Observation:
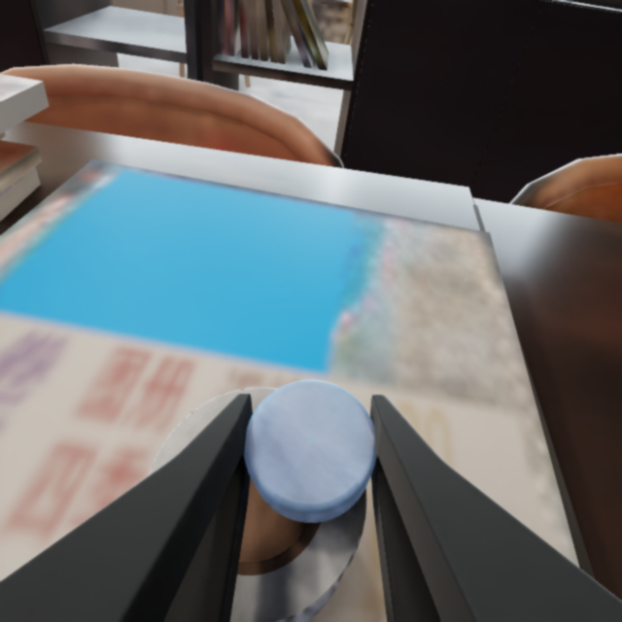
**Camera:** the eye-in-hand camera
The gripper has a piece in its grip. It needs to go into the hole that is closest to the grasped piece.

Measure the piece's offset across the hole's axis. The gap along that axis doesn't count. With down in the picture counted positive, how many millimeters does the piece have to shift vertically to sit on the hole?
7.5 mm

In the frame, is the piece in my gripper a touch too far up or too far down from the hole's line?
up
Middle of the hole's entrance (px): (254, 492)
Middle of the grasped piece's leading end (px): (311, 457)
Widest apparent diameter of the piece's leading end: 123 px
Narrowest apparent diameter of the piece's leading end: 120 px
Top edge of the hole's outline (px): (257, 431)
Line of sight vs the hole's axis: 12°
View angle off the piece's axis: 14°
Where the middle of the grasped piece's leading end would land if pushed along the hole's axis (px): (311, 461)
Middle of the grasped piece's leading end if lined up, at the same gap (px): (250, 488)
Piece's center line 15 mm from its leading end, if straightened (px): (309, 441)
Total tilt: 1°
